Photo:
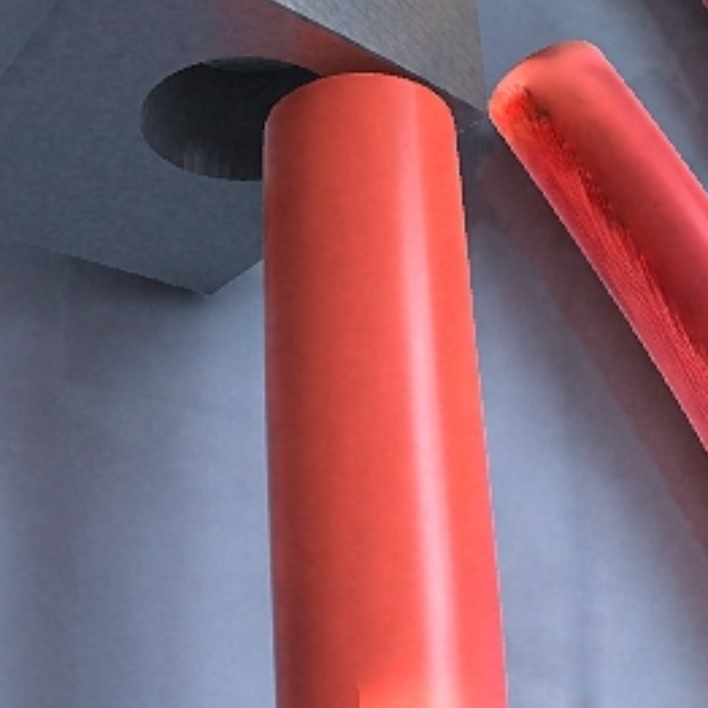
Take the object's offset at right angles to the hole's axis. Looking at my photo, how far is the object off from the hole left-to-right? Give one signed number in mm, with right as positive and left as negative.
+23 mm
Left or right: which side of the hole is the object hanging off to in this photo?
right
